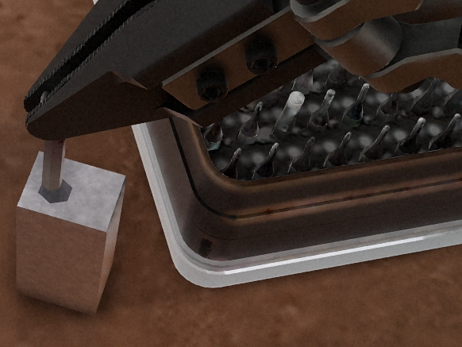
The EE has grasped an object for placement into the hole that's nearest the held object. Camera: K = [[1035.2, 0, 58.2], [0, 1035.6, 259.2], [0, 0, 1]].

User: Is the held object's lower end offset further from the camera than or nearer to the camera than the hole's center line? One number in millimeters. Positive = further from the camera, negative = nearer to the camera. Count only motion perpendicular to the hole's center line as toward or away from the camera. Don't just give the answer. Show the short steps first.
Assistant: Bottom at (51, 182), hole at (55, 190)
Gap along the axis ≈ 6.7 mm
Pushed straight in, it lands at (51, 198)
Its miss has a component of 8.7 px nearer to the camera
Scale that way ≈ 3.76 px/mm
Offset = 8.7 / 3.76 = 2.3 mm
Final answer: -2.3

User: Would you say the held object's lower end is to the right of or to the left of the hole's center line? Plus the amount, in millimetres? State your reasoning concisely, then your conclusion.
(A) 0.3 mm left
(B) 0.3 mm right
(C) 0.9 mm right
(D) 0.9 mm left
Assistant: Bottom at (51, 182), hole at (55, 190)
Gap along the axis ≈ 6.7 mm
Pushed straight in, it lands at (51, 198)
Its miss has a component of 3.8 px to the left
Scale that way ≈ 4.46 px/mm
Offset = 3.8 / 4.46 = 0.9 mm
Final answer: D

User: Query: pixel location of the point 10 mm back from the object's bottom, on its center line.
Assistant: (54, 154)

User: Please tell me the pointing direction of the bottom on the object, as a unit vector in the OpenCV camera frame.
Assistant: [-0.05, 0.52, 0.86]

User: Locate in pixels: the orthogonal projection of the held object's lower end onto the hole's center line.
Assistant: (56, 173)

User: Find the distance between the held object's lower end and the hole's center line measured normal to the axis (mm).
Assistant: 2.5 mm
